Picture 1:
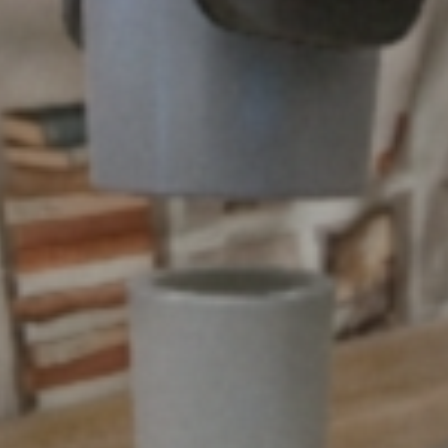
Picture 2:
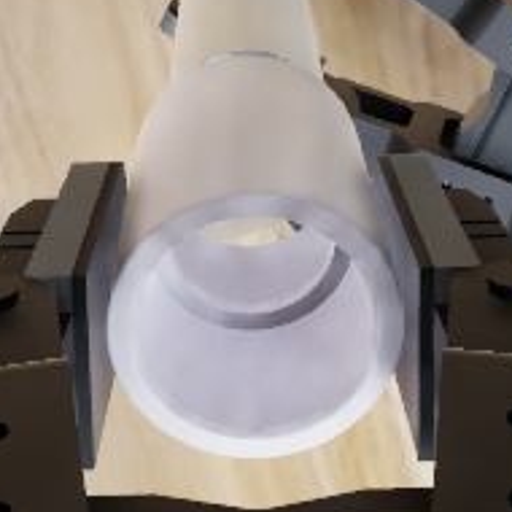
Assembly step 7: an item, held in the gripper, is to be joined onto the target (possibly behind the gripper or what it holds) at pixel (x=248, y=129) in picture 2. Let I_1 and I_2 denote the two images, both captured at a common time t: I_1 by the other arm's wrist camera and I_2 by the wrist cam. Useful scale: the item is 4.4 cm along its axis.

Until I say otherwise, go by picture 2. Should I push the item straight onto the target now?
Yes. It's lined up and straight, so push it straight on.
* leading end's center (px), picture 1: x=229, y=190
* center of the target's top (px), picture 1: x=231, y=278
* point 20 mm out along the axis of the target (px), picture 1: x=230, y=104
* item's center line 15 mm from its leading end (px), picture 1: x=232, y=50
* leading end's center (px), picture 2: x=247, y=161
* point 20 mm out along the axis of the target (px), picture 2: x=250, y=191
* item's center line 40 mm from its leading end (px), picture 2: x=254, y=311
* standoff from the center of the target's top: 11 mm
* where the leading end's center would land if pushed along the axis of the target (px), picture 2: x=246, y=130
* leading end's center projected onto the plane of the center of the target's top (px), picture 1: x=229, y=278
